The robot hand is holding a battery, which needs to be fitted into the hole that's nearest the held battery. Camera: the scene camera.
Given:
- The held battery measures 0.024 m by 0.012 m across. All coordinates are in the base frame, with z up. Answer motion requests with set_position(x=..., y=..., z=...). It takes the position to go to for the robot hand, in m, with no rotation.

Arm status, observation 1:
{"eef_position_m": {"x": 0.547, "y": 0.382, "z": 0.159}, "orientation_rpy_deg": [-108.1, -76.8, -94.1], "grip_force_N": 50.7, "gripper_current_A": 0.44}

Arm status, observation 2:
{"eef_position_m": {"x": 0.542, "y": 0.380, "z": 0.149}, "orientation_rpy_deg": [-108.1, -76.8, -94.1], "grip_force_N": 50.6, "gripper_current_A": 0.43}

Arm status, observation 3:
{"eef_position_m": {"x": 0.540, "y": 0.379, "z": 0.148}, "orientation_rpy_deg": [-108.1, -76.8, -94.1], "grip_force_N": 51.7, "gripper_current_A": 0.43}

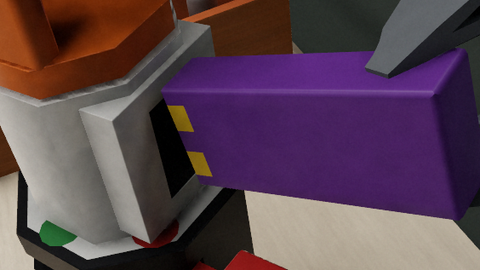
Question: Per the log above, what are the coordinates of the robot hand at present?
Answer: {"x": 0.540, "y": 0.379, "z": 0.148}
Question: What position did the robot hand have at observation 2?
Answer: {"x": 0.542, "y": 0.380, "z": 0.149}
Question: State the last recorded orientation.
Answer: [-108.1, -76.8, -94.1]
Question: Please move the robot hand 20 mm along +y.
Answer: set_position(x=0.540, y=0.399, z=0.148)
